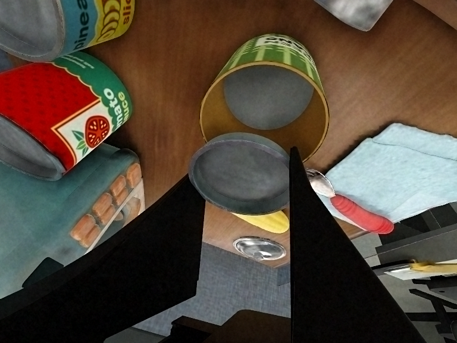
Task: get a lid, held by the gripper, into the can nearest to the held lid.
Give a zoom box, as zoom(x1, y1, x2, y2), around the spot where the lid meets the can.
zoom(180, 30, 430, 280)
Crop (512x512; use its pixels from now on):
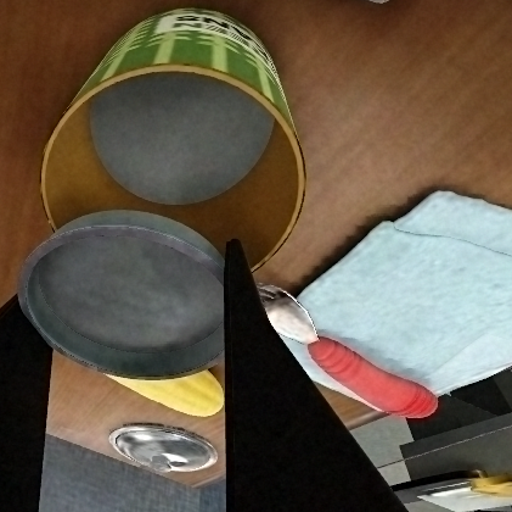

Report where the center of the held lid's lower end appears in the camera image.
(130, 292)

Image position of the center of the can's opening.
(161, 208)

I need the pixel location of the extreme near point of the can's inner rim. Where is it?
(191, 71)

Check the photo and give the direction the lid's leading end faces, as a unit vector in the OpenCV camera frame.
[0.21, -0.71, 0.67]

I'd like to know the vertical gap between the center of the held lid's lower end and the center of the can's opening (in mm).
2.8 mm

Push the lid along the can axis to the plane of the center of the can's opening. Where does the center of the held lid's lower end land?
(132, 285)

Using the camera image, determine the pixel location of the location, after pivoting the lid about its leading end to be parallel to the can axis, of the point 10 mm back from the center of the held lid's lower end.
(125, 317)

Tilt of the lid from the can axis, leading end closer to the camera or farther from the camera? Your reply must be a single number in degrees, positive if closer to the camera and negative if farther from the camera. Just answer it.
0

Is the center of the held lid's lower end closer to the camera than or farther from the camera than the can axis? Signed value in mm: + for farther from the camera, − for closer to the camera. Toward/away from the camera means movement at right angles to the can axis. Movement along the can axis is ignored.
29.0
